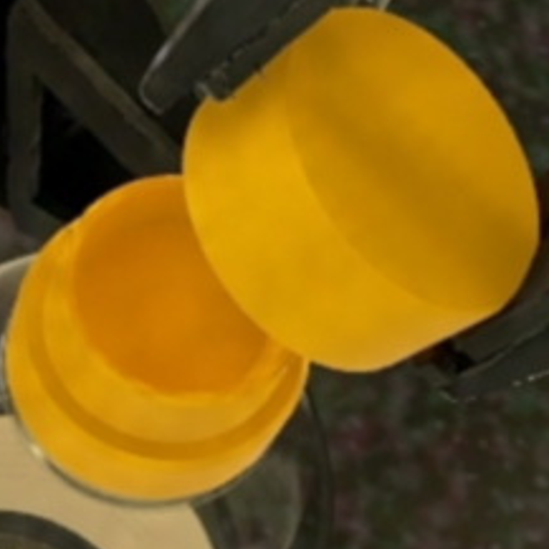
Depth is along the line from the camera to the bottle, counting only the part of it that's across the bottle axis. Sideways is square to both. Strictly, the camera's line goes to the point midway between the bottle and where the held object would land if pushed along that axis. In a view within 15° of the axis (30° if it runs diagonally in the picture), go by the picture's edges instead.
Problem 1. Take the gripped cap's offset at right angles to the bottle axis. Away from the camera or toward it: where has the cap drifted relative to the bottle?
Away from it
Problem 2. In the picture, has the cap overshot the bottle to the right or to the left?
It has overshot to the right.
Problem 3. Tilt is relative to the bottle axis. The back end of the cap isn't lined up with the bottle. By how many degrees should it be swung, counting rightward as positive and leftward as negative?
-21°
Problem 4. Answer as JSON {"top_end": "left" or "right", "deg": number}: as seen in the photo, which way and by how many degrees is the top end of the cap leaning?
{"top_end": "right", "deg": 21}
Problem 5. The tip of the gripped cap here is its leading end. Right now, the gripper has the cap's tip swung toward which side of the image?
Left
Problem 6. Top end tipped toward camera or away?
away
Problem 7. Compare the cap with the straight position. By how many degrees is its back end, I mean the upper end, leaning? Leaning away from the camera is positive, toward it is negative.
+15°
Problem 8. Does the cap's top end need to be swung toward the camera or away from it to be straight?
The top end needs to be swung toward the camera.
